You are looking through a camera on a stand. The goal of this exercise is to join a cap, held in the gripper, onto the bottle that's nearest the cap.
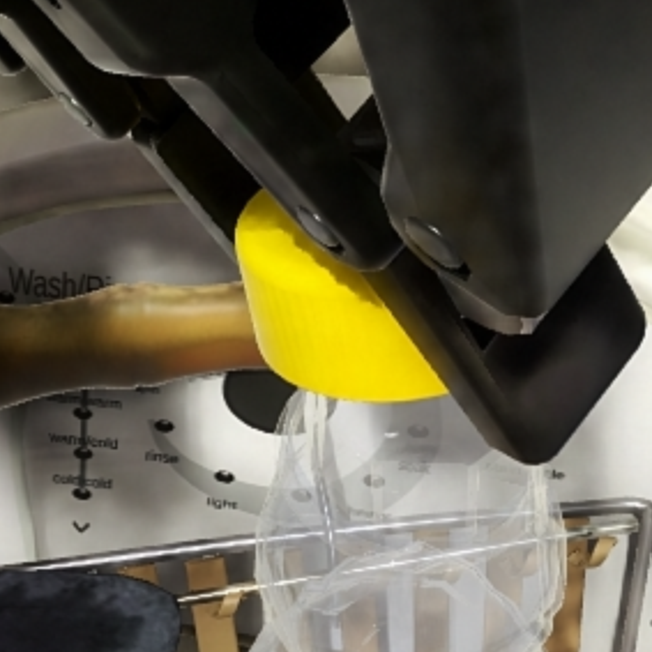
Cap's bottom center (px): (403, 316)
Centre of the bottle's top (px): (425, 381)
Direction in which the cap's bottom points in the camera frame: [0.19, 0.89, 0.42]
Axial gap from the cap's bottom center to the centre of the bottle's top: 9.1 mm
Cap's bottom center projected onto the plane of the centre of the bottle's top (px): (404, 371)
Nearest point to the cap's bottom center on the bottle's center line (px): (425, 326)

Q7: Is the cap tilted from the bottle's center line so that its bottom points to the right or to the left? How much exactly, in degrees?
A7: Right, 7°

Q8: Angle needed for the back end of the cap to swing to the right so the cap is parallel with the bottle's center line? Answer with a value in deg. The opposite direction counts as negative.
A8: 7

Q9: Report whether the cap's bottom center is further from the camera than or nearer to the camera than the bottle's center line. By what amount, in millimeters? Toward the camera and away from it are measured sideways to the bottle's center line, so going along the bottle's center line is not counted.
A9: Further, 1.7 mm

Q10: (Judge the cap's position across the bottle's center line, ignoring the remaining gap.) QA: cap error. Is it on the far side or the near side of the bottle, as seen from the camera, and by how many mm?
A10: Far side, 1.7 mm

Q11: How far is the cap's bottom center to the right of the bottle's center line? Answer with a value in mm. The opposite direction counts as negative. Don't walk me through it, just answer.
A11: -2.5

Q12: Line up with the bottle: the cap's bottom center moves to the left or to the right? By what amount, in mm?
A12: Right, 2.5 mm

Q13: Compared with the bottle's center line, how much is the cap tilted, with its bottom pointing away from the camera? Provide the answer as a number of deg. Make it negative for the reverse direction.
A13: -11
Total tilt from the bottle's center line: 13°
